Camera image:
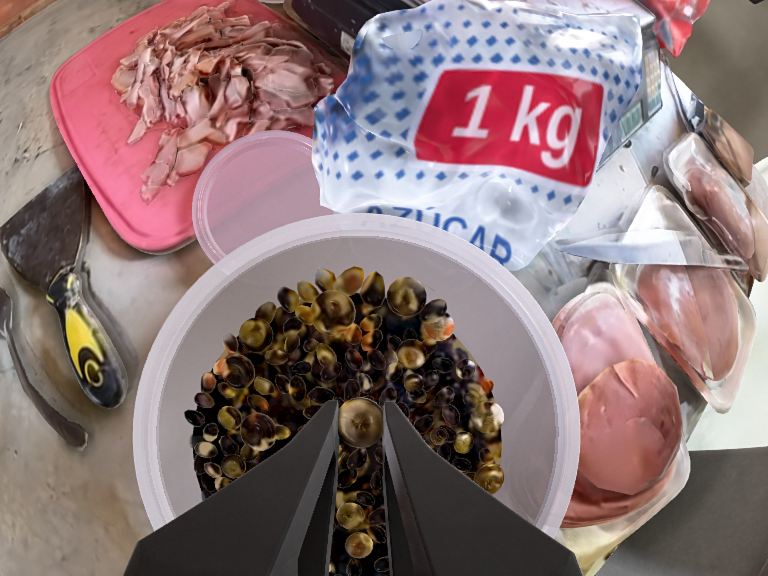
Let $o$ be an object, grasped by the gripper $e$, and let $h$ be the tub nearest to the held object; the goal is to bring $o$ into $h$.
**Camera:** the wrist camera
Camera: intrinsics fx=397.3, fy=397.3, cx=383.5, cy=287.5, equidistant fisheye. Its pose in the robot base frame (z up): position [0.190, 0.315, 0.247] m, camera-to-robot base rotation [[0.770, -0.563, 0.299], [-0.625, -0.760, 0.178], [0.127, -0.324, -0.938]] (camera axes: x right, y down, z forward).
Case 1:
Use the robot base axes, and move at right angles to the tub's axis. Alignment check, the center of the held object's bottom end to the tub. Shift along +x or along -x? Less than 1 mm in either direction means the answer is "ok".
ok
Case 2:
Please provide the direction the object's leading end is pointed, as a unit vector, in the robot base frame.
[-0.23, -0.13, -0.96]
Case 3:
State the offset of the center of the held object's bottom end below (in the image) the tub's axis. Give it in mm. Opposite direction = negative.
-6.8
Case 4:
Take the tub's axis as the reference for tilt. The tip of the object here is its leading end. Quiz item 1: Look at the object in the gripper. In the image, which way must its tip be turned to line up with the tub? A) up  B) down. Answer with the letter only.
A
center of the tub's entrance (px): (366, 441)
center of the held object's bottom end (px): (358, 425)
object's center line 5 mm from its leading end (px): (361, 421)
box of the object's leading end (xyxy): [334, 402, 382, 448]
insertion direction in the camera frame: [-0.13, 0.32, 0.94]
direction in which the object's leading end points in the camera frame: [-0.22, 0.54, 0.81]
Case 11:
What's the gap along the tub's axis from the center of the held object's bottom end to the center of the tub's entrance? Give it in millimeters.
Can't tell exactly from nearly end-on: about 32 to 49 mm. A look from the side would settle it.
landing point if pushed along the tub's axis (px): (352, 423)
